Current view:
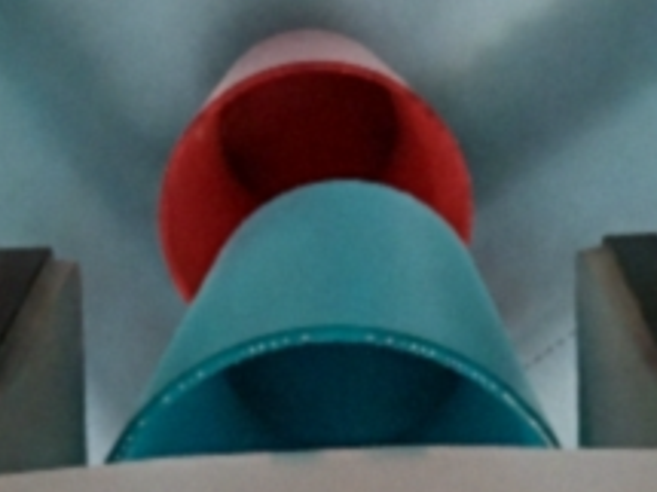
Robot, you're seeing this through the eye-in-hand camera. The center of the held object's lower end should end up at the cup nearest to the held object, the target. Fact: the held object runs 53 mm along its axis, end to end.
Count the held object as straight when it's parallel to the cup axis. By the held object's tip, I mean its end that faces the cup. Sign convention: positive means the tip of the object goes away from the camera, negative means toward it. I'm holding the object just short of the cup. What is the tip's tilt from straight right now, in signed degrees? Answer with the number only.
-3
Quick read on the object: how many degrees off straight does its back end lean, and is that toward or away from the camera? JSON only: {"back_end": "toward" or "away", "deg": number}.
{"back_end": "away", "deg": 3}
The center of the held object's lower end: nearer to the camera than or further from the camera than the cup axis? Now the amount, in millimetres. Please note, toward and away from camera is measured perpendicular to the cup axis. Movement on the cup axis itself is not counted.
0.4 mm further
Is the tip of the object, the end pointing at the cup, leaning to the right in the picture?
Yes
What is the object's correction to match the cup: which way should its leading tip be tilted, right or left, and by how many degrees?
Left, 3 degrees
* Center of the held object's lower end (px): [344, 315]
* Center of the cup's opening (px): [316, 216]
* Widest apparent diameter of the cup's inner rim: 296 px
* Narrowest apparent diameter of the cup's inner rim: 284 px
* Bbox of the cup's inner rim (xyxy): [168, 69, 462, 359]
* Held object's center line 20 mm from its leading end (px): [342, 393]
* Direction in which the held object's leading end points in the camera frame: [-0.02, -0.13, 0.99]
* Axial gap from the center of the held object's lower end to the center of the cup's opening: 38.1 mm
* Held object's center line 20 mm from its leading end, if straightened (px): [353, 383]
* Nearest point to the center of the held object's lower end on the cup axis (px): [326, 313]
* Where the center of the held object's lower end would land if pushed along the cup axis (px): [332, 217]
